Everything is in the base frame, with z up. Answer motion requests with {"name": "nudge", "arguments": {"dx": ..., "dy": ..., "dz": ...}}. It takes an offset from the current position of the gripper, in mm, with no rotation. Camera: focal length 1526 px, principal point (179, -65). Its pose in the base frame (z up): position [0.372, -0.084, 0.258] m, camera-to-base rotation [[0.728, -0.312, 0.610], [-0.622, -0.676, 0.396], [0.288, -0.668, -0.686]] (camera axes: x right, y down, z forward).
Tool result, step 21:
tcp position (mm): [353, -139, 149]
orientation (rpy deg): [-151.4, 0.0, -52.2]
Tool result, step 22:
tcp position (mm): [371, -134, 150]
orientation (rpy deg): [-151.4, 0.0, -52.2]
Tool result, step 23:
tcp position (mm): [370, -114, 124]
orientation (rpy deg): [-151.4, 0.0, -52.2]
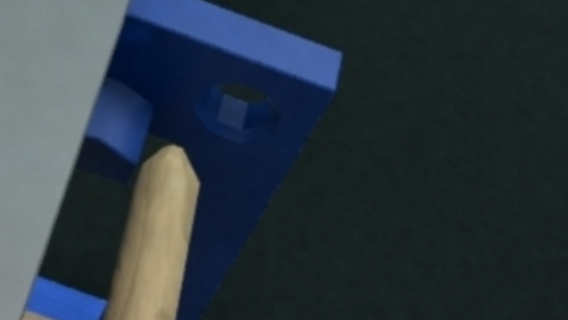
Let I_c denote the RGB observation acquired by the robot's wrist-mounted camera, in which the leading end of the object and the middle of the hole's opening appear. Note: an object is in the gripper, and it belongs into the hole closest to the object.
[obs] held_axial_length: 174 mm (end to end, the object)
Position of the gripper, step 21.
[353, -139, 149]
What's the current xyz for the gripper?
[370, -114, 124]
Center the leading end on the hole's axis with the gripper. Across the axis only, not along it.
{"name": "nudge", "arguments": {"dx": 5, "dy": -6, "dz": -1}}
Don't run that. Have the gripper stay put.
{"name": "nudge", "arguments": {"dx": 0, "dy": 0, "dz": 0}}
